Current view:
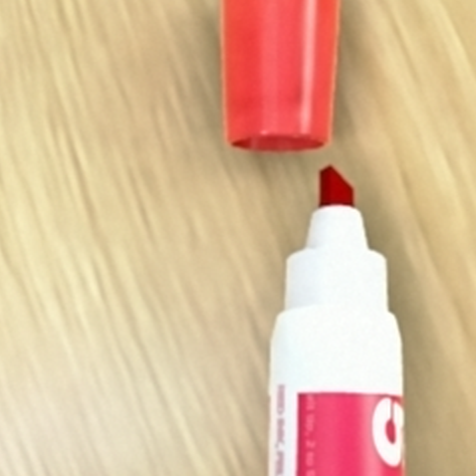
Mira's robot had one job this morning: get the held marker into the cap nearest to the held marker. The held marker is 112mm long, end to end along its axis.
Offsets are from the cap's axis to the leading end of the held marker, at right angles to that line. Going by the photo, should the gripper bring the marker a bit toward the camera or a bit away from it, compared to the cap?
A bit away from the camera, 4 mm.
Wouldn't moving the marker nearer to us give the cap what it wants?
No
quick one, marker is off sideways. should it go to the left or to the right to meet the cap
to the left
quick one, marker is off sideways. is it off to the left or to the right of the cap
to the right
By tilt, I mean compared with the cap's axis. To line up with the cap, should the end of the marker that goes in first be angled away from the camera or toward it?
toward
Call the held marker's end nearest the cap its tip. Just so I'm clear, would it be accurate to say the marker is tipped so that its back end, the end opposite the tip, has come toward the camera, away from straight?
Yes
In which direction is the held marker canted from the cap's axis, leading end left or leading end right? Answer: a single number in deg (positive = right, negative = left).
1
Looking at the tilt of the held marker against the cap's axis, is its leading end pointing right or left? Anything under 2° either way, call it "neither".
neither
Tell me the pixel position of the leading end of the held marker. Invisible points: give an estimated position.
[332, 169]
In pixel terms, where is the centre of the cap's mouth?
[277, 143]
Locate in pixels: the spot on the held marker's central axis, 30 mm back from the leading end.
[330, 391]
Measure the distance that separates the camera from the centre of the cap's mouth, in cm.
9.8 cm
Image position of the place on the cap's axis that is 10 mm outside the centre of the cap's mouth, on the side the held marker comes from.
[276, 213]
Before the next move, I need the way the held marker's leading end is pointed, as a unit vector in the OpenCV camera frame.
[0.00, -0.95, 0.32]
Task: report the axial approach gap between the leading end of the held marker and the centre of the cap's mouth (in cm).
0.4 cm
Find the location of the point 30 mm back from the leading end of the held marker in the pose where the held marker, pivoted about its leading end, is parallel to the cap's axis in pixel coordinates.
[332, 388]
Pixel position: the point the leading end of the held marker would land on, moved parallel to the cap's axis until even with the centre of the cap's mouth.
[332, 138]
